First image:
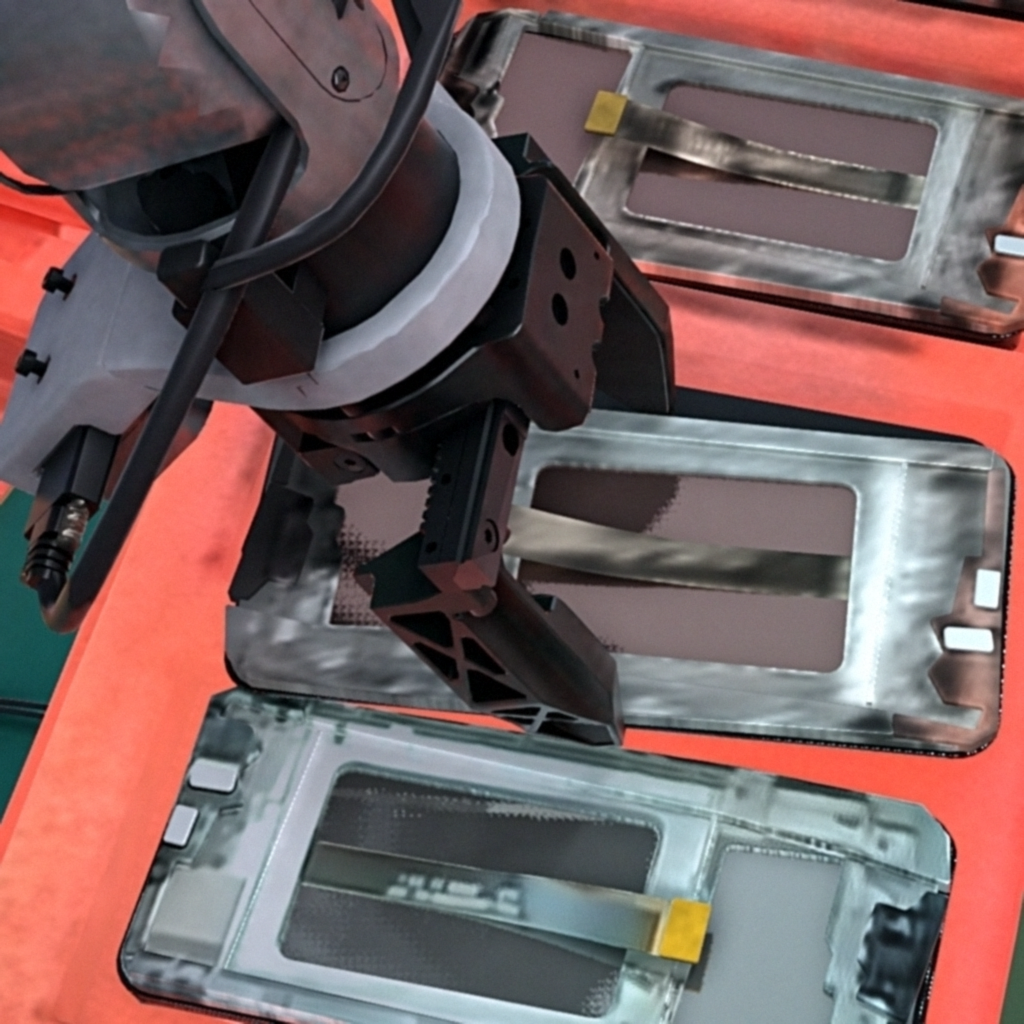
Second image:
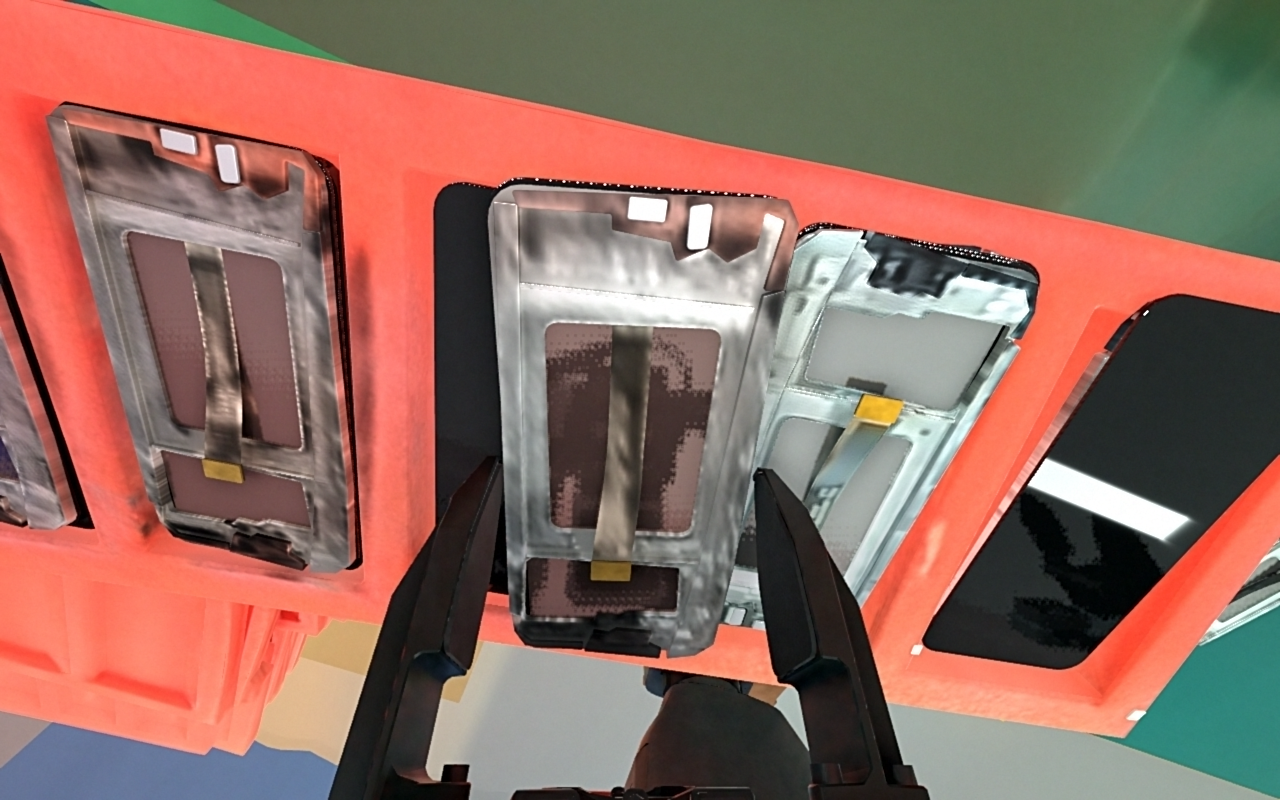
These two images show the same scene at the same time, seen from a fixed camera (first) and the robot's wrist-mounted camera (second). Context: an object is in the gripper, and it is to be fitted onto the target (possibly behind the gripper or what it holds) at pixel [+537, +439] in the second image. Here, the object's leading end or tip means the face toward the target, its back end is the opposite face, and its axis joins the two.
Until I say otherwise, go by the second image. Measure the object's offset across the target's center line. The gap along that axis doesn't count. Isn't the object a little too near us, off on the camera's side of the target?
Yes

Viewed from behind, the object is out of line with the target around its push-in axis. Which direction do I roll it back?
Clockwise

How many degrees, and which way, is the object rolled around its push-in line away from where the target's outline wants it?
6.0° counterclockwise.

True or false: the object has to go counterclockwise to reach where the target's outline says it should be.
False.

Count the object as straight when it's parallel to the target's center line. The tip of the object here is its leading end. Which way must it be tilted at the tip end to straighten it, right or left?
right

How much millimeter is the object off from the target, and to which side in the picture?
31 mm to the right

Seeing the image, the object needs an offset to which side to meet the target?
The left

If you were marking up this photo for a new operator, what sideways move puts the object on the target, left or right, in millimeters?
Left, 31 mm
